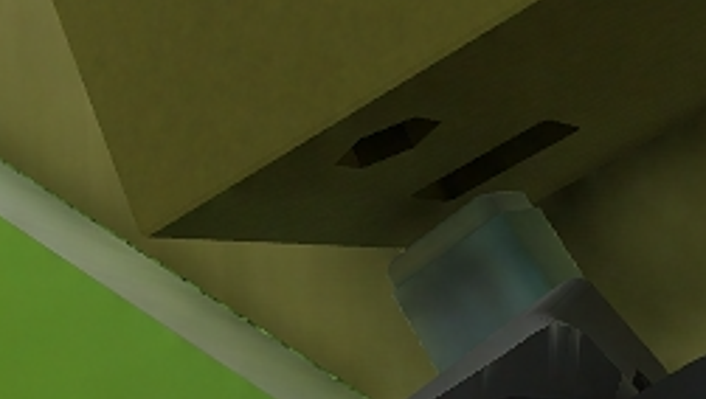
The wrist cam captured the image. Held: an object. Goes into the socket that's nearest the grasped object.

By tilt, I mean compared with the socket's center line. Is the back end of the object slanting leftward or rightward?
It slants rightward.
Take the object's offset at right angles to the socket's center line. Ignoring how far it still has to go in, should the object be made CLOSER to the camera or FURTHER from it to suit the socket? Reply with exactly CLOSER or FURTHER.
CLOSER
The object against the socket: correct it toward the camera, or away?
toward the camera
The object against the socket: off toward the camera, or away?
away
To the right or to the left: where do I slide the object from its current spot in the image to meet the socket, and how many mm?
To the right, 7.0 mm
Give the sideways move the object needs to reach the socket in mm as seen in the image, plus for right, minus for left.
+7.0 mm
